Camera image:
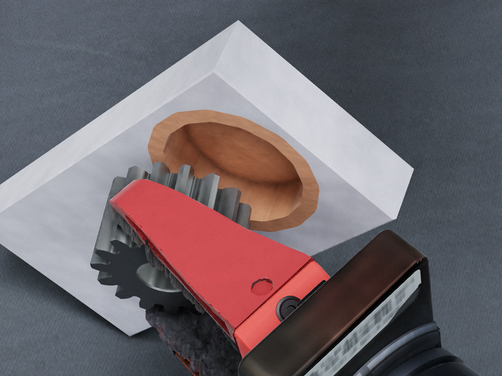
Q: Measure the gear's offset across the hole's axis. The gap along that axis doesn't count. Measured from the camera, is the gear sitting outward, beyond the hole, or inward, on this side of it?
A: Outward
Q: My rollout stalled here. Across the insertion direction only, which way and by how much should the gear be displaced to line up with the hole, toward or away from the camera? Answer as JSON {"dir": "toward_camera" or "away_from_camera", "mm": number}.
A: {"dir": "toward_camera", "mm": 4.5}
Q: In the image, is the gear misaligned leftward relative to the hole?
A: Yes
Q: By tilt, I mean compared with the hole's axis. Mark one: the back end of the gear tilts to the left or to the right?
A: right
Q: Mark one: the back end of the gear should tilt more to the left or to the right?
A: left
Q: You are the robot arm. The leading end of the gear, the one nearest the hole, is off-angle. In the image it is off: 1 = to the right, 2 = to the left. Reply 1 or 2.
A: 2
